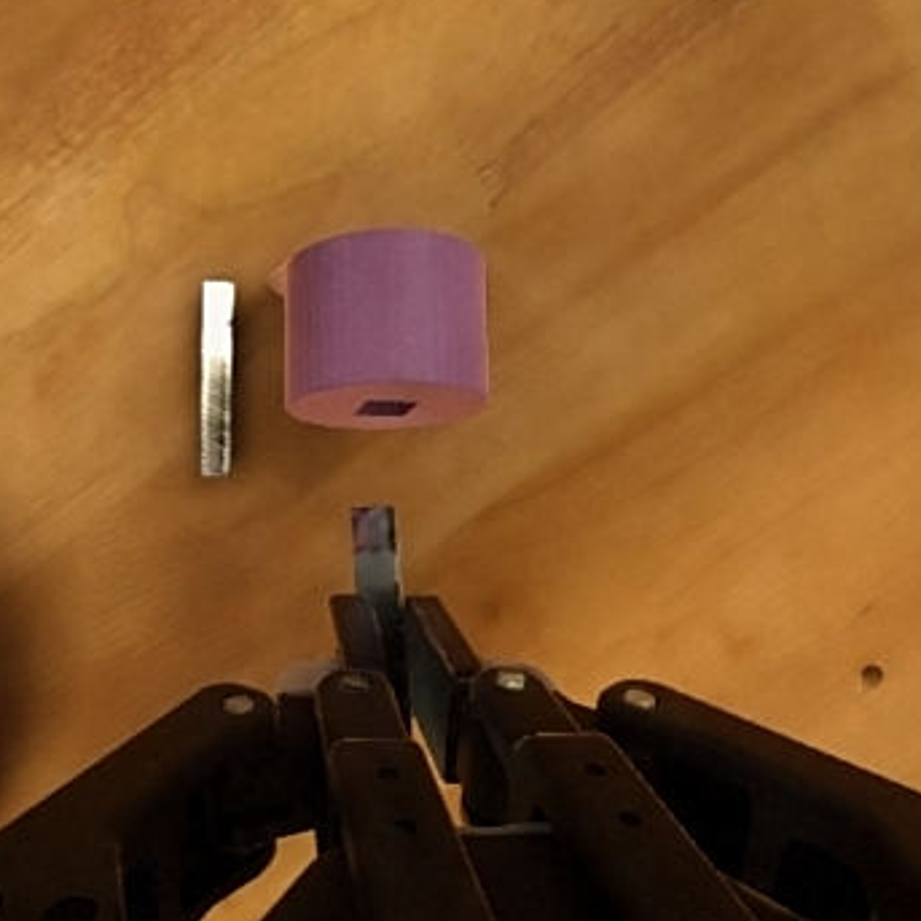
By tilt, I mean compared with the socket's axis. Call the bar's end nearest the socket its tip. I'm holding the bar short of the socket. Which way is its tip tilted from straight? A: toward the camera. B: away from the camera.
B
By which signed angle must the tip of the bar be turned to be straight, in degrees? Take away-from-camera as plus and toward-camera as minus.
-9°
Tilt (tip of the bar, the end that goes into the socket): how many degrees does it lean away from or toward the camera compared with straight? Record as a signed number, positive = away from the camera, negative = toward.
9°
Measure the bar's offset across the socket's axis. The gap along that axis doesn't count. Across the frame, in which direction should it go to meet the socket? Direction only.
right
